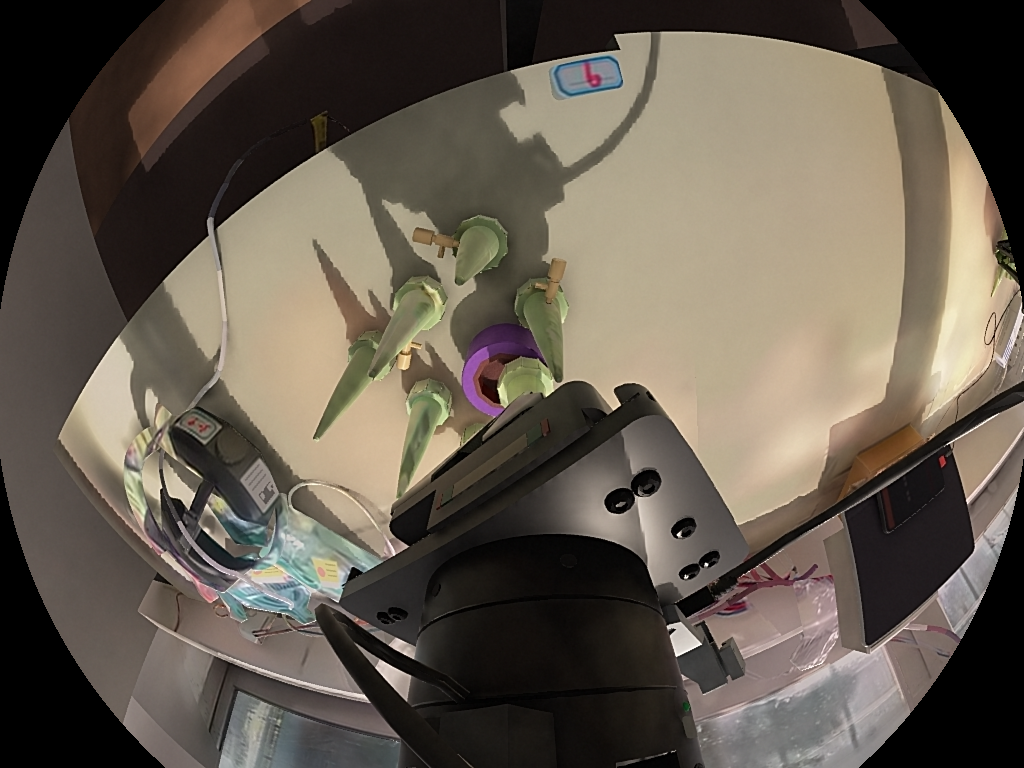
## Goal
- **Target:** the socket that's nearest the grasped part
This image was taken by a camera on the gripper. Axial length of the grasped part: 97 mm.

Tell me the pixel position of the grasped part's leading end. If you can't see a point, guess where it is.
(525, 381)
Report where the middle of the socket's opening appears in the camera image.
(505, 382)
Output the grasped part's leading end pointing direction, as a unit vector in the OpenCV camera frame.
[0.01, -0.39, 0.92]
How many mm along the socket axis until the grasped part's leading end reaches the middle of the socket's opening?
5 mm
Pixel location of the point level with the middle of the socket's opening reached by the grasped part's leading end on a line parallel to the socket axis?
(525, 378)
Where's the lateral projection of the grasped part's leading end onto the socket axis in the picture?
(505, 386)
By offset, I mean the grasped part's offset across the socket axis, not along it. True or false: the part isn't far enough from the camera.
True
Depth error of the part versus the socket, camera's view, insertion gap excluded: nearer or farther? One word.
nearer
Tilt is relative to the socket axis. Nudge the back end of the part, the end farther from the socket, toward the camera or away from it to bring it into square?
Away from it
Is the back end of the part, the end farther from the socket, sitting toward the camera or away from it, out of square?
Toward the camera
